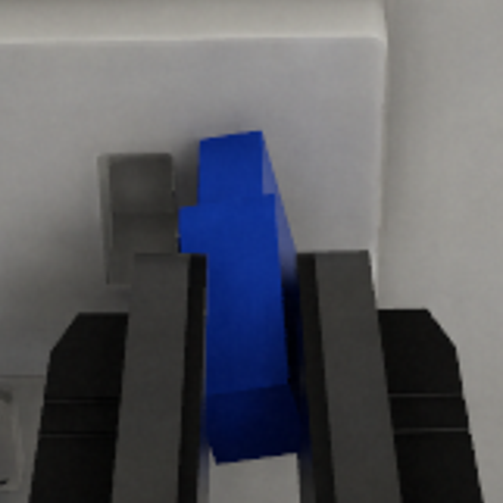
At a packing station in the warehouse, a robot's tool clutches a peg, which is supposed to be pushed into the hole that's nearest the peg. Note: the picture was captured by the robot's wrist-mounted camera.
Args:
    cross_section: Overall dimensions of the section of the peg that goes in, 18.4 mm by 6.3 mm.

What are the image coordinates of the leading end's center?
(249, 199)
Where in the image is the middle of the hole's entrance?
(138, 222)
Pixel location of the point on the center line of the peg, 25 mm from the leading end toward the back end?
(251, 408)
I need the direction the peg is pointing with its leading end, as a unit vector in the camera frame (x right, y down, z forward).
[-0.02, -0.55, 0.83]
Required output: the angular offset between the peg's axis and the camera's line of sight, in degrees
47°
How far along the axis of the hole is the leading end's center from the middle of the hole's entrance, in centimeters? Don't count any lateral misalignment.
0.18 cm
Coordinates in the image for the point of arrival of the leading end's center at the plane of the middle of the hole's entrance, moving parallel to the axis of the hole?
(249, 185)
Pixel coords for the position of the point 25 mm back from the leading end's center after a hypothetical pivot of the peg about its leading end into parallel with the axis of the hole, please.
(254, 410)
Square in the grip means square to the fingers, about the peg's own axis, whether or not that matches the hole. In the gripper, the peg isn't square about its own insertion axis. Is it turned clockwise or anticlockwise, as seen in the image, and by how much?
anticlockwise, 12°
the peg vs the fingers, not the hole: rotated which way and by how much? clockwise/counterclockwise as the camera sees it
counterclockwise, 12°
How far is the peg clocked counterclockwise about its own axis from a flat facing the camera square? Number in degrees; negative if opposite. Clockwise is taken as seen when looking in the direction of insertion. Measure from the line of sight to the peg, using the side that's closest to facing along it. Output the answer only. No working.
11
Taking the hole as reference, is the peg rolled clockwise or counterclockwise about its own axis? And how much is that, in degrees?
Counterclockwise, 11°
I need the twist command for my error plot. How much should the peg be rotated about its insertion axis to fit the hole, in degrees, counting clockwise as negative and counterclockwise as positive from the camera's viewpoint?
-11°
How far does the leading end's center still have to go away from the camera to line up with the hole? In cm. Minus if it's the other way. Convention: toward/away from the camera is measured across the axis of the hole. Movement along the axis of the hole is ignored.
0.54
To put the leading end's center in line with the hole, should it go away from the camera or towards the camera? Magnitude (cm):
Away, 0.54 cm
